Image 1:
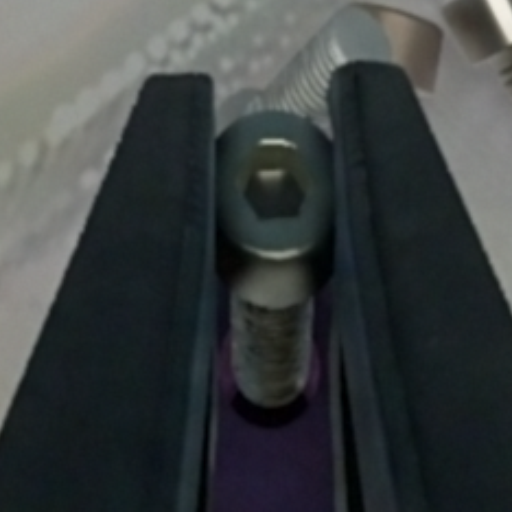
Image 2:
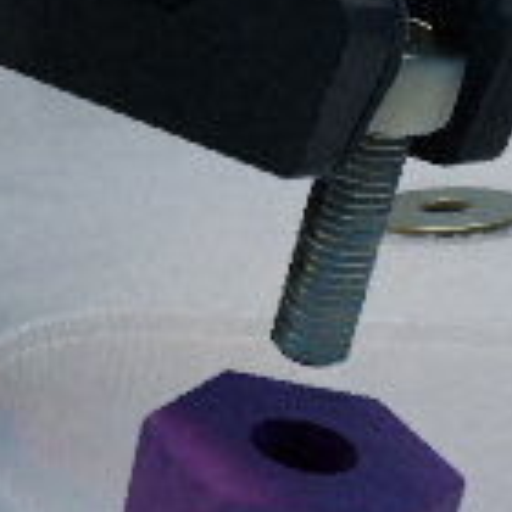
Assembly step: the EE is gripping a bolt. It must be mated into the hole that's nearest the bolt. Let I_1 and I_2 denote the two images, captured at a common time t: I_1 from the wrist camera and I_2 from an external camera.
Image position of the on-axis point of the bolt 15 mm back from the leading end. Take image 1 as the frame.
[272, 269]
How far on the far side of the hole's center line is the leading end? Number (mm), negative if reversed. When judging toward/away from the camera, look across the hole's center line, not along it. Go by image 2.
1
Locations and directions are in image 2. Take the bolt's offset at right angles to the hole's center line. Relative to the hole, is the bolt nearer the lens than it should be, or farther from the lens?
Farther
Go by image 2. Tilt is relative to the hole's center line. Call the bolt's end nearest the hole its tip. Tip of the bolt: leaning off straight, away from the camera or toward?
Away
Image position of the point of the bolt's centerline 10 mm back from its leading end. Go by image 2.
[339, 236]
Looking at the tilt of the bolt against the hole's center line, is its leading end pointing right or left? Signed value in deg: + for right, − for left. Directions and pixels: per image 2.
-2
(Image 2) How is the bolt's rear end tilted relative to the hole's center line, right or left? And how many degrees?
2° right
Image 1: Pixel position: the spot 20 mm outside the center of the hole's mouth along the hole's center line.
[266, 269]
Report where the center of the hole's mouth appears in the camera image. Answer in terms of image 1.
[268, 366]
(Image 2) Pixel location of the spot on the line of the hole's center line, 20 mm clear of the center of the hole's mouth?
[360, 206]
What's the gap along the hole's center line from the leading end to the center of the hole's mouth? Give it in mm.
7 mm
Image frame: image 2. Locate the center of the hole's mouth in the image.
[304, 445]
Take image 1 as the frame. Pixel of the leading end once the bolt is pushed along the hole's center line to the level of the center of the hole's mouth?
[271, 395]
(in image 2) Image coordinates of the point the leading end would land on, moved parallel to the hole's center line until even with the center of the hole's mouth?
[288, 433]
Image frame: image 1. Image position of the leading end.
[270, 364]
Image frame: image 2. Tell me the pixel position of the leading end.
[307, 350]
